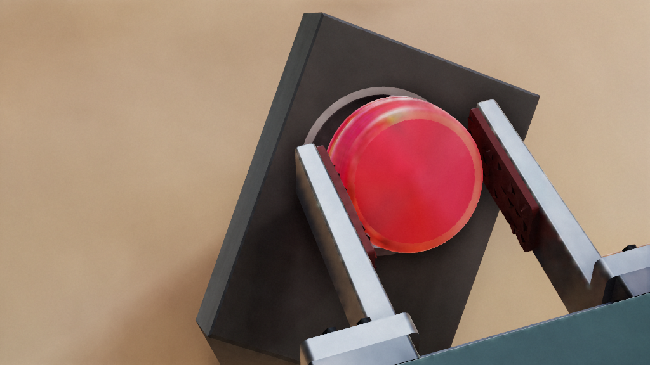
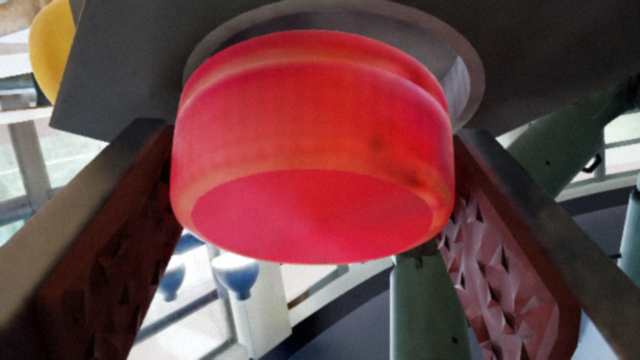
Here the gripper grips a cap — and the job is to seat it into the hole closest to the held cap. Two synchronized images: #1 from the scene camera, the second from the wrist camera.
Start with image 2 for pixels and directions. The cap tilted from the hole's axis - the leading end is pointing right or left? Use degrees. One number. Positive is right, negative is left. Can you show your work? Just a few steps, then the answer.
Leading end at [314, 126]
10 mm back along its center line: [313, 182]
If it were straight, that would be at [313, 184]
The difference has a component of 0.2 px right
At about 6.7 px/mm, that's 0.2 / 6.7 = 0.0 mm
Its rear end leans asin(0.0 / 10) = 0° that way
Answer: 0
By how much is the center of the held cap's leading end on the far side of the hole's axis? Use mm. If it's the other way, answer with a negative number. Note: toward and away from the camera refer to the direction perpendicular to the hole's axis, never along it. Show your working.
Image 2: leading end at [314, 126], hole at [332, 107]
Image 1: leading end at [395, 170], hole at [381, 171]
Let g be the gap along the axis, d the offset away from image 2's camera, and s the offset to the right in image 2
s ≈ -2.9 mm
In image 2 it looks 3.0 mm out along the axis: 0.84 g + 0.54 d + 0.01 s = 3.0
In image 1 it looks -1.6 mm across the axis (down is positive): -0.82 d + 0.57 s = -1.6
Solving: g = 3.6 mm, d = -0.1 mm
Answer: -0.1
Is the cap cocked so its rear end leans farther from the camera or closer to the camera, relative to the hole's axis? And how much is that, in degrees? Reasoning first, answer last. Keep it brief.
If it were straight, the cap would be seen about 60° from end-on
It's seen about 55° from end-on
Its rear end leans 60 - 55 = 5° closer to the camera, so its leading end points farther from the camera
Answer: closer, 5°
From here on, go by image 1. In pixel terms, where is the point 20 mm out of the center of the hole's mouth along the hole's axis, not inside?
[403, 179]
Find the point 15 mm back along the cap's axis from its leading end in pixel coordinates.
[412, 180]
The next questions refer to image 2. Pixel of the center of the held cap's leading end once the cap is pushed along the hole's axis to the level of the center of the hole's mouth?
[314, 106]
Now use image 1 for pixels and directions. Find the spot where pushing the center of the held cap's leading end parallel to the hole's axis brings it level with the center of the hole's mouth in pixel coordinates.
[391, 169]
